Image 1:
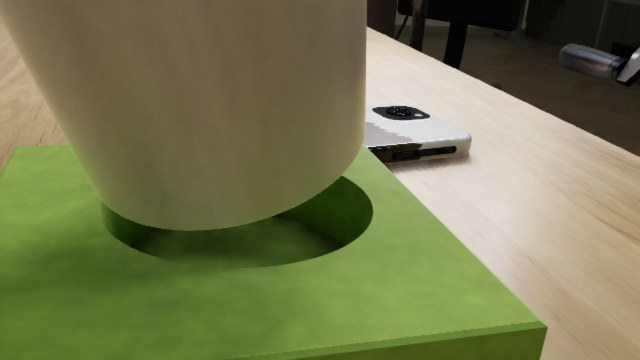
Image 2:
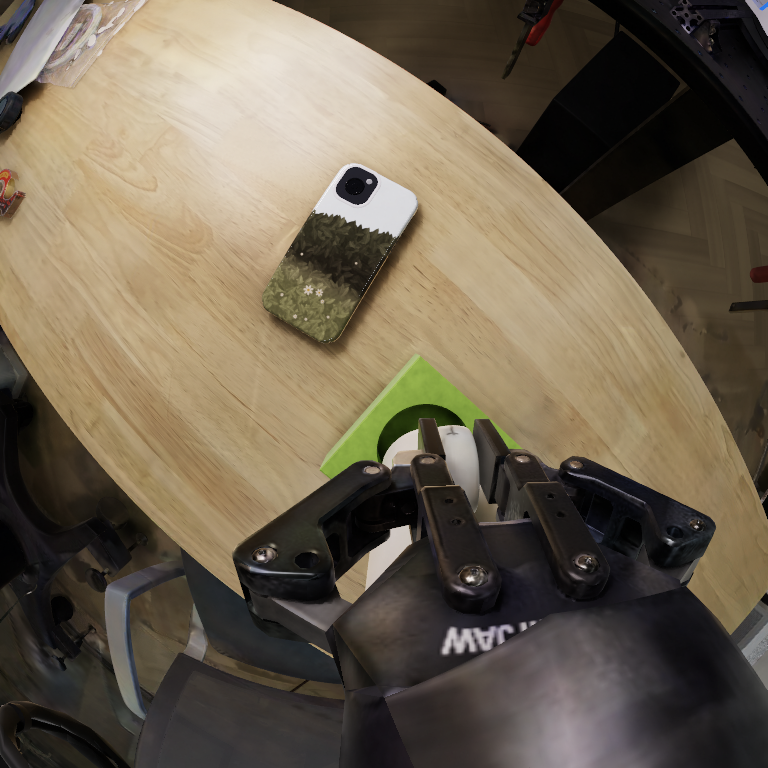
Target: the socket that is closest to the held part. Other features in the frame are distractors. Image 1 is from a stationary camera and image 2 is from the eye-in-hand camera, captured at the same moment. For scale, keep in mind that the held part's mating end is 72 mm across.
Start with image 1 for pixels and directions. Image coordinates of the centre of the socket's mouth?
(240, 199)
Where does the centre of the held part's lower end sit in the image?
(230, 143)
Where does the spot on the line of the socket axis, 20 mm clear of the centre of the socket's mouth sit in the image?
(241, 130)
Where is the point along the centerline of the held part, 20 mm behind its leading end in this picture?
(213, 72)
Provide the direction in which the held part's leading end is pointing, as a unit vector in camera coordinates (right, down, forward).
[0.12, 0.80, 0.59]
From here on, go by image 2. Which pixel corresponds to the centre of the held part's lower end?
(429, 466)
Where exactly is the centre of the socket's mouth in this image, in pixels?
(424, 451)
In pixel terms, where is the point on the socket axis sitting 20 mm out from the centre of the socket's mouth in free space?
(427, 459)
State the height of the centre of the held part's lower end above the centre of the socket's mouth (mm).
18.2
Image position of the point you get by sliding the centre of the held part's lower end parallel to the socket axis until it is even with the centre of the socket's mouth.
(426, 458)
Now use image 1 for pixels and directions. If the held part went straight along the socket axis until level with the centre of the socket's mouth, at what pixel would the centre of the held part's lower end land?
(230, 208)
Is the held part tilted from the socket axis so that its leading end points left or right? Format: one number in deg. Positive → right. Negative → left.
12
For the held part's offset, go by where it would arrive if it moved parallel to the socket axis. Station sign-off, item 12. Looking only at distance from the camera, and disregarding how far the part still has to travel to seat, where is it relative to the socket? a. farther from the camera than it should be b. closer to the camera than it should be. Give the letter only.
b
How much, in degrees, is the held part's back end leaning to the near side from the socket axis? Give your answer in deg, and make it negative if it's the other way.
13
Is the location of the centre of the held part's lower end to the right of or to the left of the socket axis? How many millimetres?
2.7 mm left
